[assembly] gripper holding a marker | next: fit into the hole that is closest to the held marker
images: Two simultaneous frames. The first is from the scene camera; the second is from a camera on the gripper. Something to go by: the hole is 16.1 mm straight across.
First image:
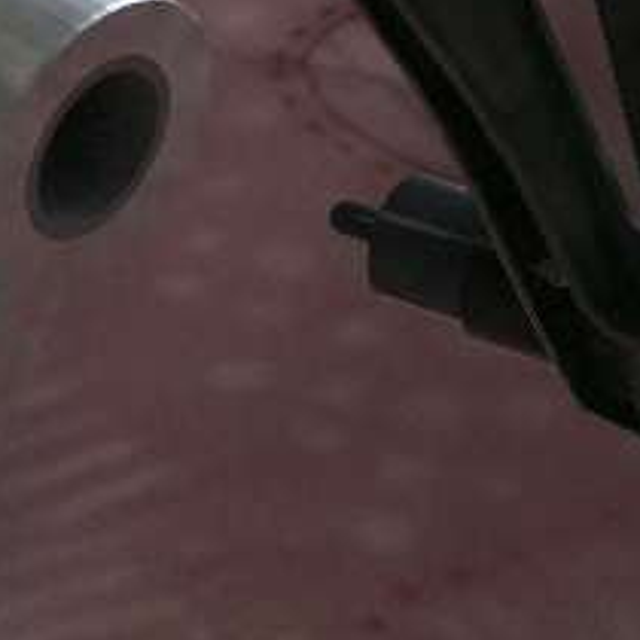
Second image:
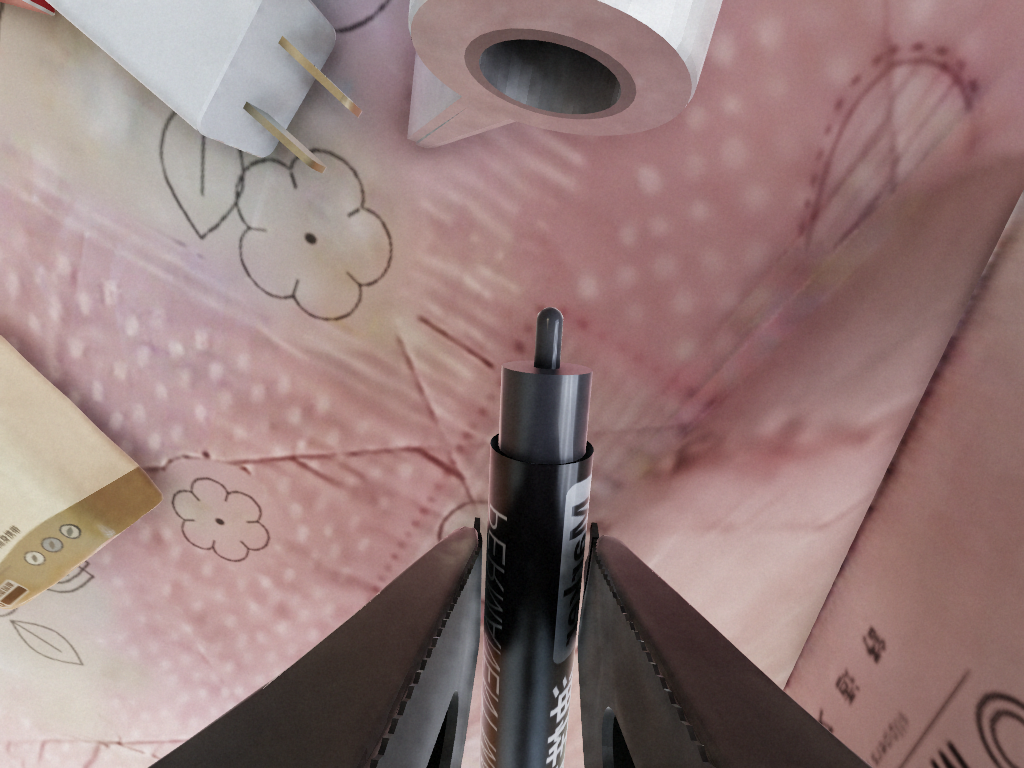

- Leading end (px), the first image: (331, 212)
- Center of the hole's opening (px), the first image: (98, 148)
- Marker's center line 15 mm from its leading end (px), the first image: (471, 258)
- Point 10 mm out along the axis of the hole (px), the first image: (177, 195)
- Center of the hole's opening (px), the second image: (549, 83)
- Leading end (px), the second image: (550, 306)
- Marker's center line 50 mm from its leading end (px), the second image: (529, 642)
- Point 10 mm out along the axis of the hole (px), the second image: (530, 180)
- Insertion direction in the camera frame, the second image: [0.20, -0.93, -0.31]
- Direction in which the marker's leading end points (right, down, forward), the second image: [0.05, -0.98, -0.20]
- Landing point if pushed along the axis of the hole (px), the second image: (603, 83)
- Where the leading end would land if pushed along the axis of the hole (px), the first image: (140, 98)
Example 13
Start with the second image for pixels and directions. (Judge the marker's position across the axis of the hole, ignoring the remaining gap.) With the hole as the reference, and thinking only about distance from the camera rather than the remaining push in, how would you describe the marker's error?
Closer to the camera than the target
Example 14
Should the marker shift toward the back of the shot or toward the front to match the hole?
Toward the back
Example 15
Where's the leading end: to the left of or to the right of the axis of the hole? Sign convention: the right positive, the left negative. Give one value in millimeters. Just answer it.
6
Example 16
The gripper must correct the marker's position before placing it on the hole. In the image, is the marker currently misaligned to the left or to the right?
To the right
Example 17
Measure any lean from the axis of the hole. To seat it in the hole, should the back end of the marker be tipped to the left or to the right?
left
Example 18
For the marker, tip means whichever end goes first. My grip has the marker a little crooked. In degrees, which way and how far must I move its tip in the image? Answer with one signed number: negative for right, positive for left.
-9°
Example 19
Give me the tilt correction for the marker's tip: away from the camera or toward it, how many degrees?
Toward the camera, 6°
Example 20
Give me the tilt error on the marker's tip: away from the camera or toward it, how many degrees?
Away from the camera, 6°
